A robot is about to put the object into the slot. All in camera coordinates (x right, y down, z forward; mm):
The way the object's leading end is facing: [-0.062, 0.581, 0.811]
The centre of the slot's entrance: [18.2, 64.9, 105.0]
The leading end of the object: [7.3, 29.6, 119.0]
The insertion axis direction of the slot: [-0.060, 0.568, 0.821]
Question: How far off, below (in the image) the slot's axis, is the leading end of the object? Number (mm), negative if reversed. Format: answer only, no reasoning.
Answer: -37
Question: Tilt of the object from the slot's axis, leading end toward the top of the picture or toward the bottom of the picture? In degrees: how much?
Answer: 1° down
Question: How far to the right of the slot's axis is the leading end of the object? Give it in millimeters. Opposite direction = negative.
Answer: -11
